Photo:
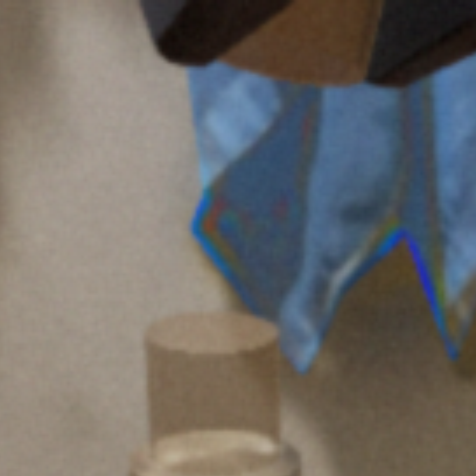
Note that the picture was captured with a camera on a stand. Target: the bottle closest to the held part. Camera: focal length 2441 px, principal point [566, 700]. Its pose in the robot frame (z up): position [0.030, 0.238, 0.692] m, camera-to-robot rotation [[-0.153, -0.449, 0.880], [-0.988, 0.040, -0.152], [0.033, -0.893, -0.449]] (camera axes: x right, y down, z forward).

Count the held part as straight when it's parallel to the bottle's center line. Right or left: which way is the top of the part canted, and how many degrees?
Right, 13 degrees
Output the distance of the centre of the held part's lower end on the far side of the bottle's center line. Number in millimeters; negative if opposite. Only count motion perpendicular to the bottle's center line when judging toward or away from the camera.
-8.3
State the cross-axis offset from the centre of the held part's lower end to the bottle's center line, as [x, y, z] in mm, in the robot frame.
[8.5, 4.7, 0.0]
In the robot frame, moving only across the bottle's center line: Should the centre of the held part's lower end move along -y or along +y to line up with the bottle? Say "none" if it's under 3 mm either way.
+y
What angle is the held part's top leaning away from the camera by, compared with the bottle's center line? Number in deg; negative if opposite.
-2
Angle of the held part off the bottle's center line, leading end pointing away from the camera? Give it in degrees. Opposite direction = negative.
+2
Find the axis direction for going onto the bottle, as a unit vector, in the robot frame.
[0.00, 0.00, -1.00]
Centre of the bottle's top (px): [211, 331]
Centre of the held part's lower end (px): [270, 53]
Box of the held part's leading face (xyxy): [175, 20, 364, 87]
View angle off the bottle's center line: 72°
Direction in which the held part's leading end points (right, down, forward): [-0.26, 0.86, 0.44]
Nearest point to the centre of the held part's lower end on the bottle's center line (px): [201, 29]
